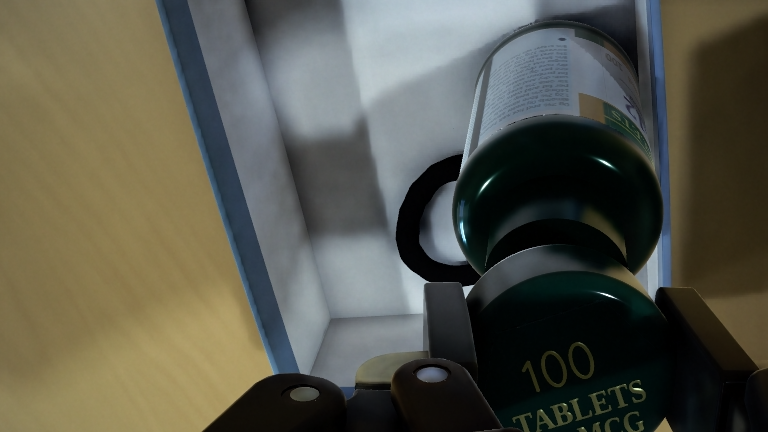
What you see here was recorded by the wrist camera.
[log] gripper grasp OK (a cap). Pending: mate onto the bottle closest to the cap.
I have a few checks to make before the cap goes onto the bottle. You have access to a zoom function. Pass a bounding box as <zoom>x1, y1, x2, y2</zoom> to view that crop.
<zoom>380, 62, 750, 432</zoom>
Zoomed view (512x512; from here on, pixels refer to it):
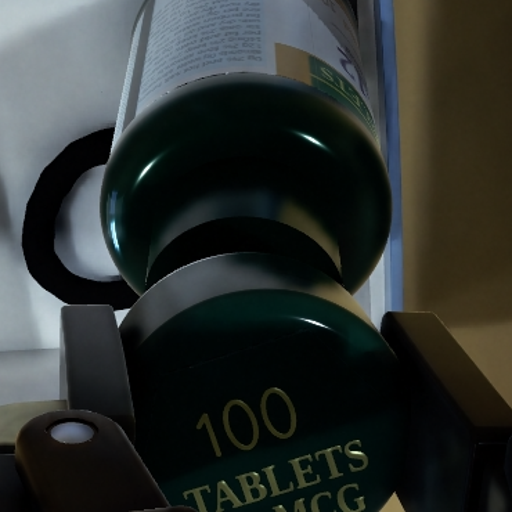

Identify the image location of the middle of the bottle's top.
(242, 300)

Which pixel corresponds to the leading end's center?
(241, 380)

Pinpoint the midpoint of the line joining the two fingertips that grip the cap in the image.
(239, 369)

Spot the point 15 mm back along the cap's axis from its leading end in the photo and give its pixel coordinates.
(258, 428)

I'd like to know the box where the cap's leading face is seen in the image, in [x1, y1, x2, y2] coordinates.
[104, 250, 381, 502]

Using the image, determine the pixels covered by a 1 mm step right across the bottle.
6.5

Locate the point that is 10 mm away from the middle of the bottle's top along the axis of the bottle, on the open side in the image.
(242, 338)

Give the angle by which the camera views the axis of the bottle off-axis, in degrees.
35°

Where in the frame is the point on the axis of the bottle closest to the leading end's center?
(242, 379)

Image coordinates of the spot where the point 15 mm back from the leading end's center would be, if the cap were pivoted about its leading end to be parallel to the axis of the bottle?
(241, 451)

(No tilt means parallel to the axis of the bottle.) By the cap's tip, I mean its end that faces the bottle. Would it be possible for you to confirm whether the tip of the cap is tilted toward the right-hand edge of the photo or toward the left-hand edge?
It is tilted toward the left-hand edge.

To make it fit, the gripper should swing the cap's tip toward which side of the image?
Right

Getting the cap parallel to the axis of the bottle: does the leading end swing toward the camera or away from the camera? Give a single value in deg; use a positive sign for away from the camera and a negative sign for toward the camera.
-14
